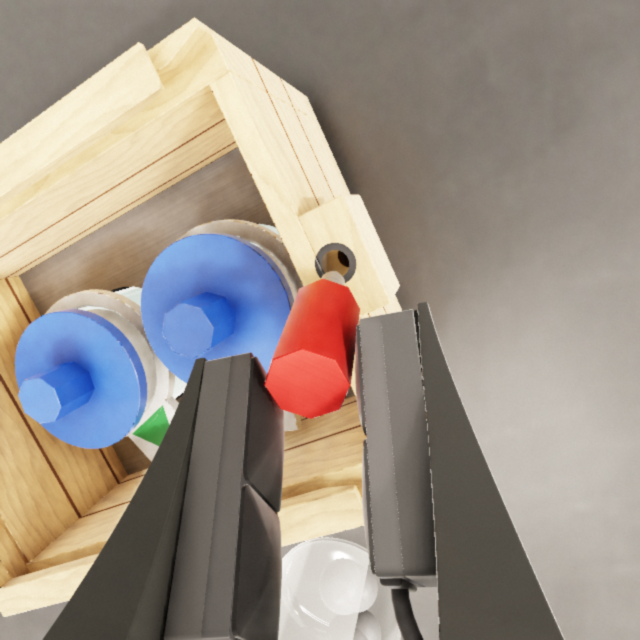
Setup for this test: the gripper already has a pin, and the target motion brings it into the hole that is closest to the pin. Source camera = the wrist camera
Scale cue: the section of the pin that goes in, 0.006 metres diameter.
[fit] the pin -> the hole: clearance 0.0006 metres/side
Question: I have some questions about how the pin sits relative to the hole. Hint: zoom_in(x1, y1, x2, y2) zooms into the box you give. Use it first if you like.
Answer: zoom_in(270, 240, 380, 350)
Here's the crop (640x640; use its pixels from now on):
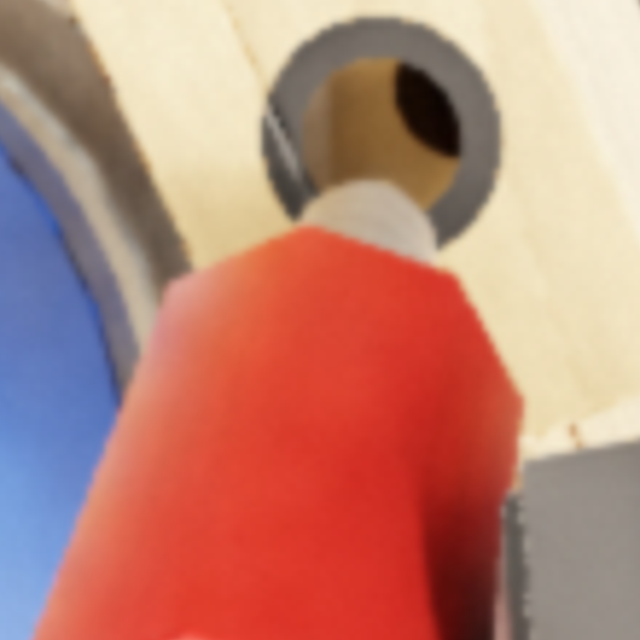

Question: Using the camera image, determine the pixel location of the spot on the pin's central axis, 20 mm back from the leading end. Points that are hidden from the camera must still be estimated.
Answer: (319, 427)

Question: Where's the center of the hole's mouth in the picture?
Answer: (380, 140)

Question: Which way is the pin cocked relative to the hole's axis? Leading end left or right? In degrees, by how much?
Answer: 6 degrees left

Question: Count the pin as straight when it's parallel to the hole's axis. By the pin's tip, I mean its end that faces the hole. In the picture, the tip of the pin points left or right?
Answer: left

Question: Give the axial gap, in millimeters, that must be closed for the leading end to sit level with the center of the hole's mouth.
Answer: Hard to tell from nearly end-on: roughly 0 to 5 mm. A look from the side would settle it.

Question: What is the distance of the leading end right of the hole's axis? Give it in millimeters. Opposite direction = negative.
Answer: 0.4

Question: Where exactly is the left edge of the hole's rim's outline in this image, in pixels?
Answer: (300, 137)

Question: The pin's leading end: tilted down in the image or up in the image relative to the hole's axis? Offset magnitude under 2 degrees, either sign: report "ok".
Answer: Up

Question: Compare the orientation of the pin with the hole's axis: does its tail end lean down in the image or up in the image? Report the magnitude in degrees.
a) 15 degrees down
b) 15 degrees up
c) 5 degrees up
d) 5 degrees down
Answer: a

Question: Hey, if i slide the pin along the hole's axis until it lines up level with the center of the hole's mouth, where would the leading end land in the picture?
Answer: (388, 199)

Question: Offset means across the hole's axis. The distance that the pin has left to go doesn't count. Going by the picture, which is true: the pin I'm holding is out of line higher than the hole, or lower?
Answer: lower

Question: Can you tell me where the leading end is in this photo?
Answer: (374, 209)

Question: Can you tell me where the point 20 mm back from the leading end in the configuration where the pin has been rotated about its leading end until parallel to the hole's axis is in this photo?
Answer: (257, 294)

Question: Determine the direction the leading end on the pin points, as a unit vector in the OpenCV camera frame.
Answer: [0.13, -0.49, 0.86]
